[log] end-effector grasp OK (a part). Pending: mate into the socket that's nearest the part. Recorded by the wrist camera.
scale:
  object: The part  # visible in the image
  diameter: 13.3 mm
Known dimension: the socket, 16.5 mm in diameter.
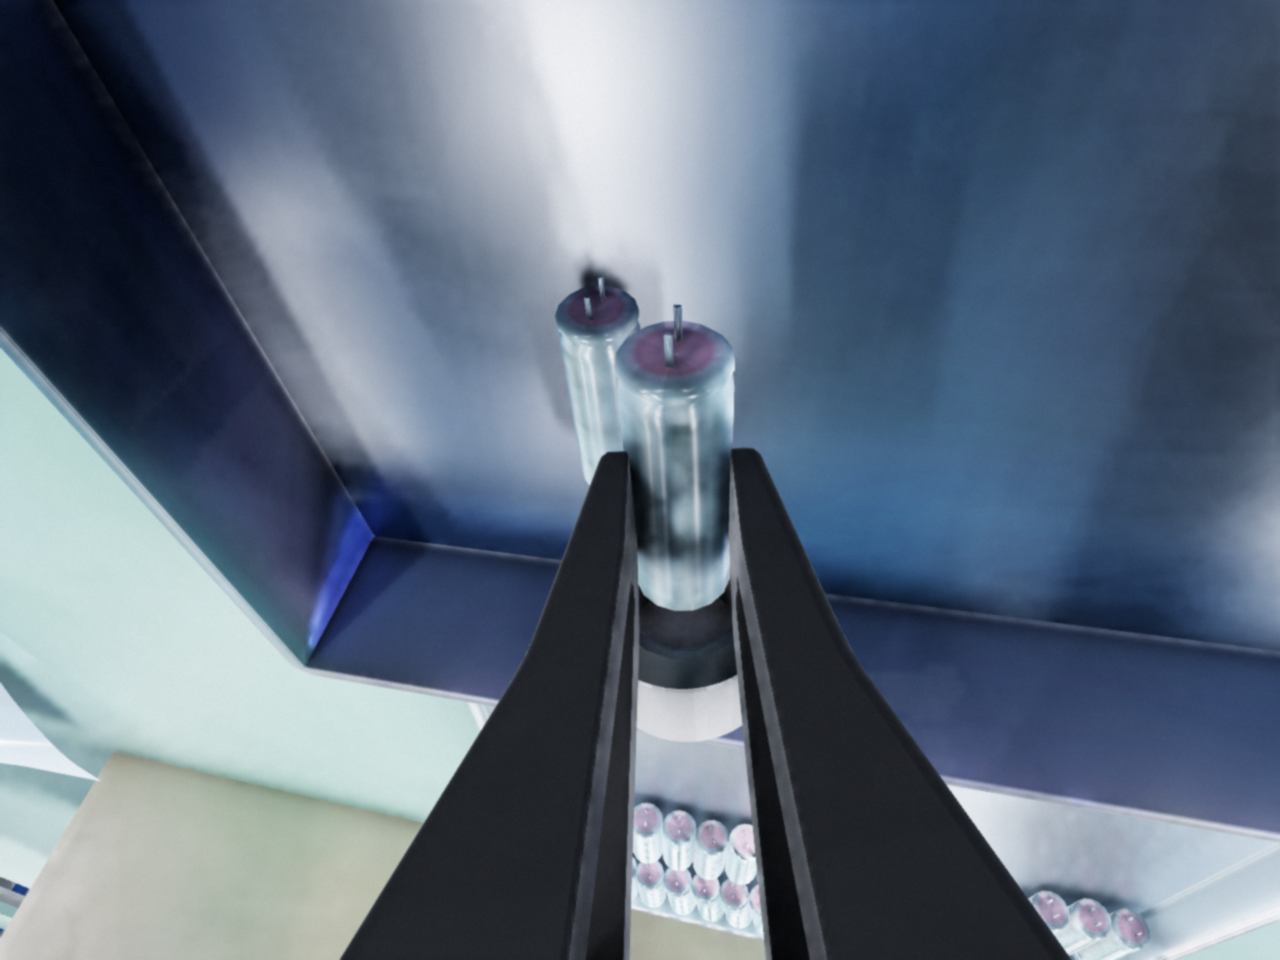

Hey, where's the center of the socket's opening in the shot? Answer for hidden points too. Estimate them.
(682, 598)

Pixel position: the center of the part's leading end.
(683, 576)

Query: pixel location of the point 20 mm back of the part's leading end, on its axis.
(679, 480)

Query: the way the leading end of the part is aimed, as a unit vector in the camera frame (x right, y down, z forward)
[0.06, 0.70, 0.71]

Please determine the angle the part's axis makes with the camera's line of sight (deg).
38°

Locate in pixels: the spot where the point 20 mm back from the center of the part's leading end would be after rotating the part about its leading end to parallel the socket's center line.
(676, 490)

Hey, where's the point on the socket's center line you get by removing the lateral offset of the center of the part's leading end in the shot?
(682, 589)

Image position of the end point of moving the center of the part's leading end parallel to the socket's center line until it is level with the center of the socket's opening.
(683, 586)

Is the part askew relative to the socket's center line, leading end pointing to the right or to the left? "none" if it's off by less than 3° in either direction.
none

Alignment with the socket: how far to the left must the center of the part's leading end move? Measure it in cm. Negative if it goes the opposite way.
0.03

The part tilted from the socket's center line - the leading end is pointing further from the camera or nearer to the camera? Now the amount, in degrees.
Nearer, 5°

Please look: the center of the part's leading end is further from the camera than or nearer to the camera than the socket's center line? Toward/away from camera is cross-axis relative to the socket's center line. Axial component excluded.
Further

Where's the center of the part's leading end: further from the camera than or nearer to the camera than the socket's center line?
Further
